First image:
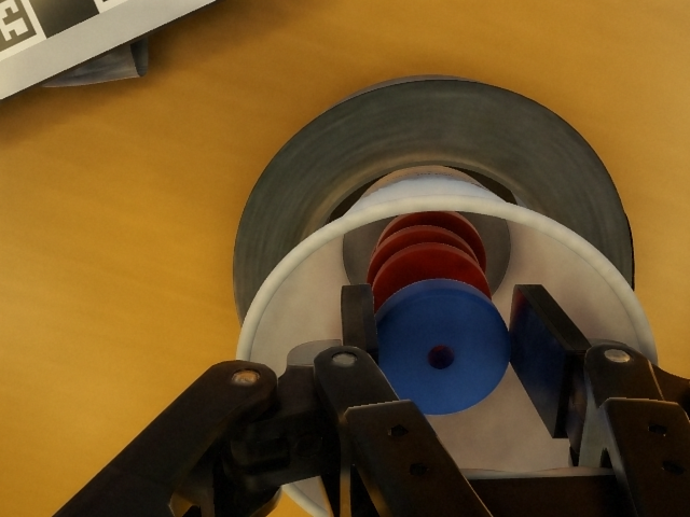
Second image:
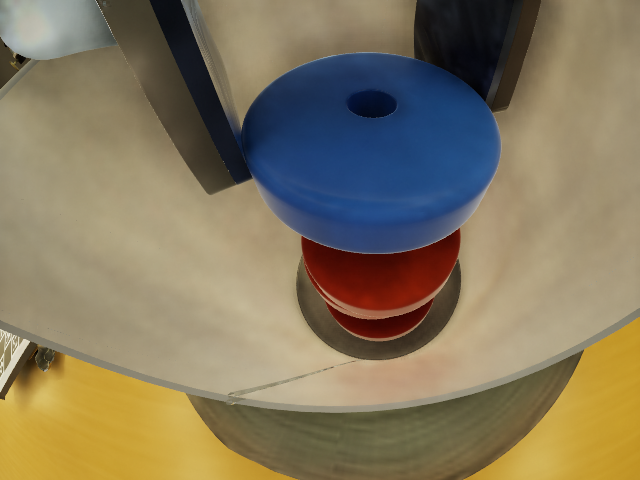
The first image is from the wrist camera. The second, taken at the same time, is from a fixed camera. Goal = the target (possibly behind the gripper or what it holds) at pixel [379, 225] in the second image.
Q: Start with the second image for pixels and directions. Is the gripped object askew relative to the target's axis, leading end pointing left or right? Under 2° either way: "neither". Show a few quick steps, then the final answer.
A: Leading end at (370, 153)
10 mm back along its center line: (371, 101)
If it were straight, that would be at (363, 102)
The difference has a component of 8.3 px right
At about 7.36 px/mm, that's 8.3 / 7.36 = 1.1 mm
Its back end leans asin(1.1 / 10) = 6° that way, so its leading end points left
=> left

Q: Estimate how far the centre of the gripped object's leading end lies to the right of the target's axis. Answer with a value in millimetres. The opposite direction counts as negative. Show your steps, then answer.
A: Leading end at (370, 153), target at (379, 225)
Gap along the axis ≈ 22.1 mm
Pushed straight on, it lands at (379, 224)
Its miss has a component of 0.4 px left
Scale that way ≈ 4.49 px/mm
Offset = 0.4 / 4.49 = 0.1 mm
=> -0.1

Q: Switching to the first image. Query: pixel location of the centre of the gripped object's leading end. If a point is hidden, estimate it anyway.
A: (434, 339)

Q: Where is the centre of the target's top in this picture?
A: (431, 308)

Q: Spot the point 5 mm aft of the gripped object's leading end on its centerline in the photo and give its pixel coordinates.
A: (437, 348)

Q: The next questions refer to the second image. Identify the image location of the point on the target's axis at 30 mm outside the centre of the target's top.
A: (366, 116)

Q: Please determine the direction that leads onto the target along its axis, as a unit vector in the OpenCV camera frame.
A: [0.23, 0.47, 0.86]

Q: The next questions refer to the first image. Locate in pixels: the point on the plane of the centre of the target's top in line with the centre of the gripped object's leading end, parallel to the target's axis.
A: (431, 307)

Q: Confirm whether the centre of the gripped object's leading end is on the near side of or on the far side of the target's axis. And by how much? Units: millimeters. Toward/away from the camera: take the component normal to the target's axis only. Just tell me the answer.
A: near side, 0.5 mm

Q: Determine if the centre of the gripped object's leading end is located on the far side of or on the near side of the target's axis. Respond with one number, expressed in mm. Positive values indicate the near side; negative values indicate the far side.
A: 0.5
